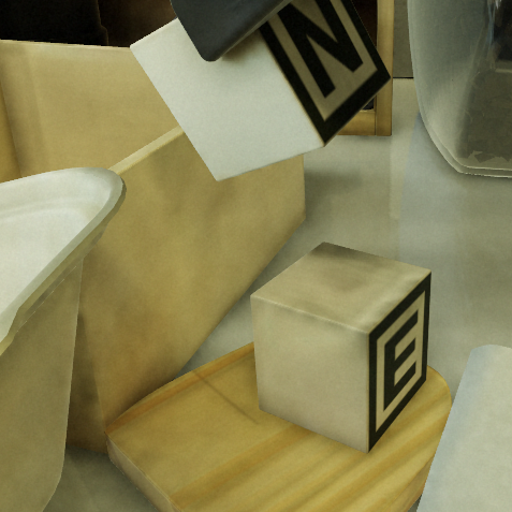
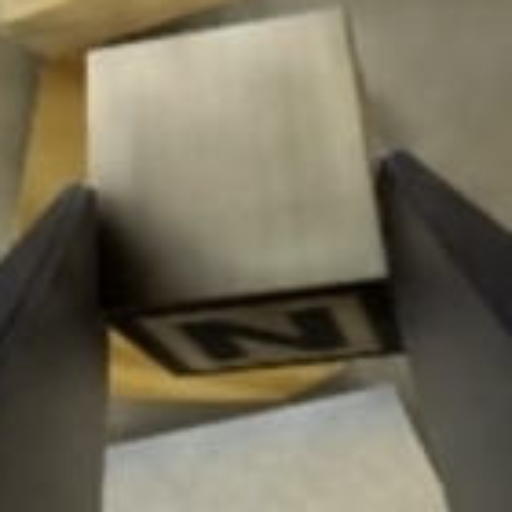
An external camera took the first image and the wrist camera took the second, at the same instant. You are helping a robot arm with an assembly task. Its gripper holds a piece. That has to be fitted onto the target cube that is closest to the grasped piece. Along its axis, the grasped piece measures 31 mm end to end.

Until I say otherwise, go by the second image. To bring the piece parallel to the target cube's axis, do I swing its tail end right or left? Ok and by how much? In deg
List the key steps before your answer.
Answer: Leading end at (279, 247)
30 mm back along its center line: (227, 153)
If it were straight, that would be at (304, 280)
The difference has a component of 73.6 px left
At about 10.13 px/mm, that's 73.6 / 10.13 = 7.3 mm
Its tail end leans asin(7.3 / 30) = 14° that way, so its leading end points right
Answer: Right, 14°
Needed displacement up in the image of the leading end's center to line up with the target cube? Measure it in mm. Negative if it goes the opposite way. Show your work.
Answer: Leading end at (279, 247), target cube at (275, 274)
Gap along the axis ≈ 33.2 mm
Pushed straight on, it lands at (261, 224)
Its miss has a component of 50.1 px up in the image
Scale that way ≈ 6.48 px/mm
Offset = 50.1 / 6.48 = 7.7 mm
Answer: -7.7
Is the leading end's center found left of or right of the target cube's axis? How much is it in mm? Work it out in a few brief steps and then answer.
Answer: Leading end at (279, 247), target cube at (275, 274)
Gap along the axis ≈ 33.2 mm
Pushed straight on, it lands at (261, 224)
Its miss has a component of 13.0 px left
Scale that way ≈ 6.37 px/mm
Offset = 13.0 / 6.37 = 2.0 mm
Answer: Left, 2.0 mm
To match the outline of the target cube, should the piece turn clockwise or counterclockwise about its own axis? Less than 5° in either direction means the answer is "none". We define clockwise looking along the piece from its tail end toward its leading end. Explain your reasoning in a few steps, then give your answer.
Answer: Across its leading end, its midline runs from (168, 261) to (395, 231)
Matched to the target cube, that would run from (167, 260) to (395, 233)
So it's rolled about 1° counterclockwise
Answer: none
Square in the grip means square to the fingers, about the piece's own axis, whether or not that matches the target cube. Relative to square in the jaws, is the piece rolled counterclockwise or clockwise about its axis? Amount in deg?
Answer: Clockwise, 1°
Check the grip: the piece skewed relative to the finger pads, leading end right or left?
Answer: Right
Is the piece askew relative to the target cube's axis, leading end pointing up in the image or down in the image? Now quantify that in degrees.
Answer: Down, 24°
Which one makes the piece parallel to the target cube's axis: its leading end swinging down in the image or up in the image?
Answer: Up
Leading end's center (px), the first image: (305, 131)
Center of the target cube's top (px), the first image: (343, 281)
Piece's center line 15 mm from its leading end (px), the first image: (267, 64)
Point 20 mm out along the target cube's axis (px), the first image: (342, 196)
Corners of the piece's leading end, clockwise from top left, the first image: (216, 183), (290, 117), (393, 79), (325, 148)
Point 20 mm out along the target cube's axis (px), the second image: (286, 294)
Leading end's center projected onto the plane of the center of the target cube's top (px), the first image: (309, 274)
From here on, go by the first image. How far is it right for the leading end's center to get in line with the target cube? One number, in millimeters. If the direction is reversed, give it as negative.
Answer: 7.3
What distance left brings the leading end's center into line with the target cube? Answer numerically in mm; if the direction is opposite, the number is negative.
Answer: -7.3
